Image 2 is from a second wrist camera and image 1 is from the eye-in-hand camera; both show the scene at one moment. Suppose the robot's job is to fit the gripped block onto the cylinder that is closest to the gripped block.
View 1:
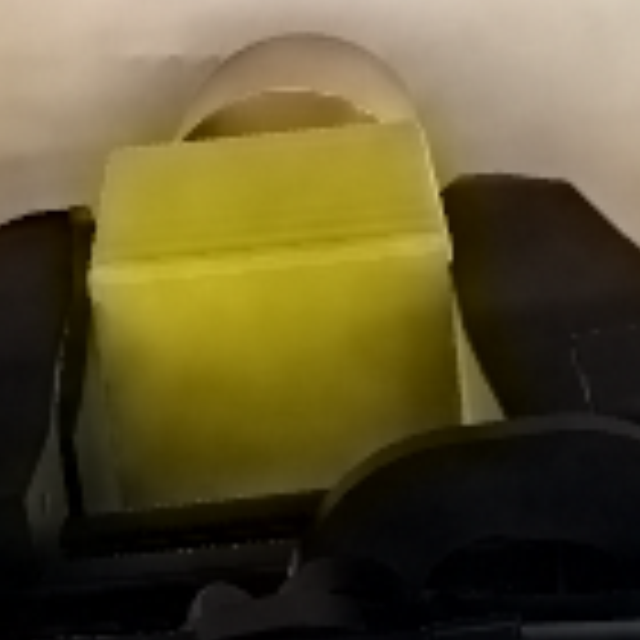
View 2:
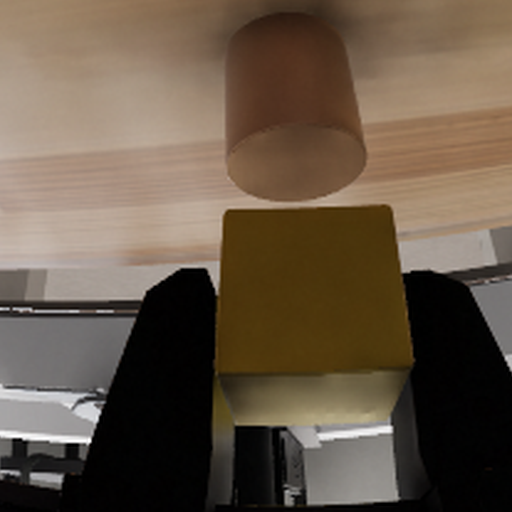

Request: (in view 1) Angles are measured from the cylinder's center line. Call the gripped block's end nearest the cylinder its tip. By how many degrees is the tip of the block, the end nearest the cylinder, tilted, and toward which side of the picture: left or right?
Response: 5° to the left
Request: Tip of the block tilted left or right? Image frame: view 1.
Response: Left
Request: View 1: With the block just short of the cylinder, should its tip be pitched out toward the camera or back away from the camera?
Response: Back away from the camera
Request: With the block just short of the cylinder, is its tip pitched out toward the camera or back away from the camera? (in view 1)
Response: Out toward the camera
